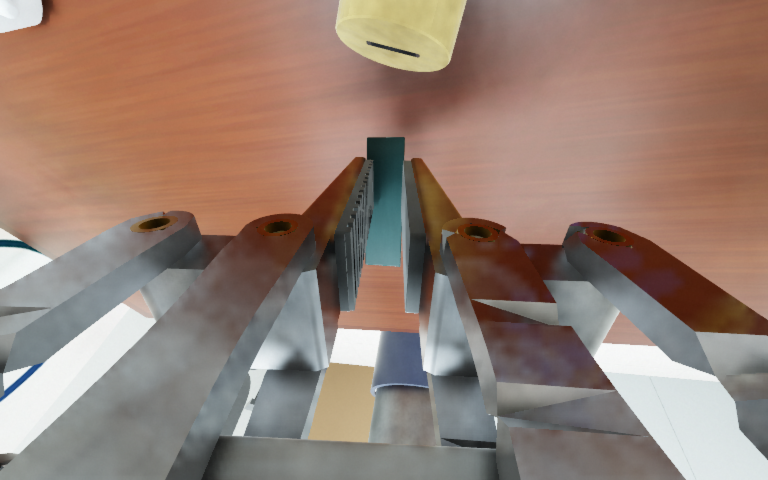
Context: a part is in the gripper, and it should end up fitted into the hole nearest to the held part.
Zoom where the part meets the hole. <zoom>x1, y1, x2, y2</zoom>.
<zoom>250, 0, 580, 330</zoom>
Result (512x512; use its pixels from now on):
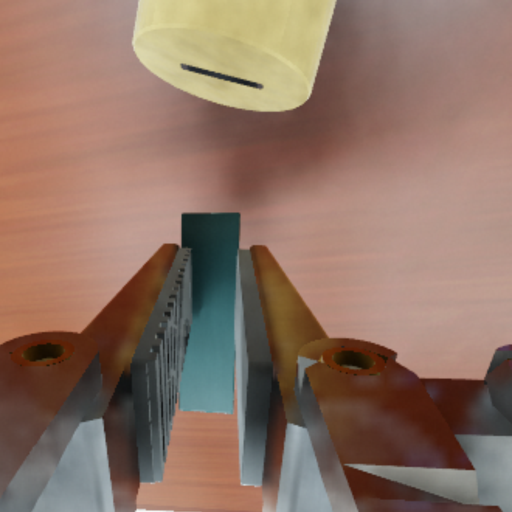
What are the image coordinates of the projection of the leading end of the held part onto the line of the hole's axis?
(193, 207)
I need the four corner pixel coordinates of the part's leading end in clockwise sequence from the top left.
(180, 212), (240, 212), (240, 213), (182, 213)
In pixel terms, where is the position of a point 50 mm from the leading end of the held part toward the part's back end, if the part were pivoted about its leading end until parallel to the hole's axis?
(170, 388)
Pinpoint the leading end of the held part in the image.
(210, 213)
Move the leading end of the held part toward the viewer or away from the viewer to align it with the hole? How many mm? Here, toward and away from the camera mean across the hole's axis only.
toward, 4.3 mm
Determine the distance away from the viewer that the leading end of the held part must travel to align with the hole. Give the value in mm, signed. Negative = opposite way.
-4.3
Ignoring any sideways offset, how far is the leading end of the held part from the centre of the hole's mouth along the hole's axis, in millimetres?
29.1 mm
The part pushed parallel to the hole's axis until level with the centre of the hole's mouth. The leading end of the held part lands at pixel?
(239, 88)
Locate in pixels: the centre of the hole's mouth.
(221, 76)
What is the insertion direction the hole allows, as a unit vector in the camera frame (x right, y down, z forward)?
[0.24, -0.93, -0.28]
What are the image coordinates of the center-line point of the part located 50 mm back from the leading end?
(206, 399)
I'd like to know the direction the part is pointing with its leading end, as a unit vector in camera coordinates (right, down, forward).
[0.02, -0.99, -0.17]
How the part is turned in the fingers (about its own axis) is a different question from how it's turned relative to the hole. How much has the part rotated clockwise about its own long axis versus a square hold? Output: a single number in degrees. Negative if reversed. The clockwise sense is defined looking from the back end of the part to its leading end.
-7.7
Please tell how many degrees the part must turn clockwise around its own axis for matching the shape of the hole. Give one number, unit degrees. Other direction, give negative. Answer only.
7.1
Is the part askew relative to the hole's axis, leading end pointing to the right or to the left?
left
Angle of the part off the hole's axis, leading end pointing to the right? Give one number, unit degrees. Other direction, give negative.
-11.9
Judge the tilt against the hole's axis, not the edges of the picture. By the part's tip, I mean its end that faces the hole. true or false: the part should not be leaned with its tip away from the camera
true
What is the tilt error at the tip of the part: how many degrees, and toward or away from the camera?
7.9° away from the camera
